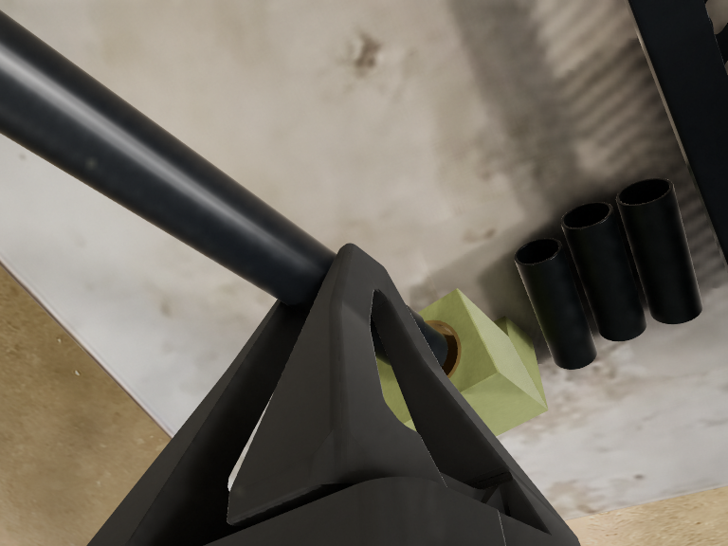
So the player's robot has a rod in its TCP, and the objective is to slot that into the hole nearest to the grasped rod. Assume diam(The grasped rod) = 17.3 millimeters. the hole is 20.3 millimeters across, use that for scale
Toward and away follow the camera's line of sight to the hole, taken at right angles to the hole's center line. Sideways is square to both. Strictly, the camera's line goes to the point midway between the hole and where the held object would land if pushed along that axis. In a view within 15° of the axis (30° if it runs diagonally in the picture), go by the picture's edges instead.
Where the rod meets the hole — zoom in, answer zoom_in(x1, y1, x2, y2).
zoom_in(250, 230, 520, 500)
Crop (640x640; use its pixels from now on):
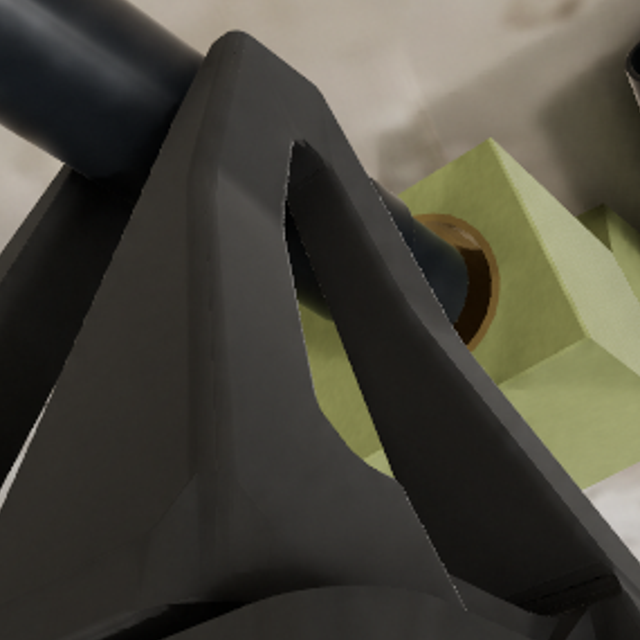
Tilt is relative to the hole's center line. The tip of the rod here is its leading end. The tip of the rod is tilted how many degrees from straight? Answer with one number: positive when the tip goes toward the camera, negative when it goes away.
+12°
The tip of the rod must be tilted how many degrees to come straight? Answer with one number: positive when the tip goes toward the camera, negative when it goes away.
-12°
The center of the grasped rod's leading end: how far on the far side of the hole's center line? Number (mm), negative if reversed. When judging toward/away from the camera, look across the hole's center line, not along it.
-4.3
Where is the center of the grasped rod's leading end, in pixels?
[419, 296]
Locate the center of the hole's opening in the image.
[420, 293]
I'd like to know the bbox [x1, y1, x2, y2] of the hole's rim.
[354, 221, 491, 368]
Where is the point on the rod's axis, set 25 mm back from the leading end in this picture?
[290, 211]
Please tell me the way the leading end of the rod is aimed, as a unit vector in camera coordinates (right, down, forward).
[0.66, 0.48, 0.57]
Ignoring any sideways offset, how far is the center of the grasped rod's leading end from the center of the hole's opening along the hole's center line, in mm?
6.8 mm
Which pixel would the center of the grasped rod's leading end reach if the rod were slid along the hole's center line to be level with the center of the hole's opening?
[442, 311]
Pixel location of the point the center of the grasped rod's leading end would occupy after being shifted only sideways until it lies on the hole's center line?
[397, 277]
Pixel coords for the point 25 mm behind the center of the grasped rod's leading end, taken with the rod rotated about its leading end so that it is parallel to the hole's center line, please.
[318, 230]
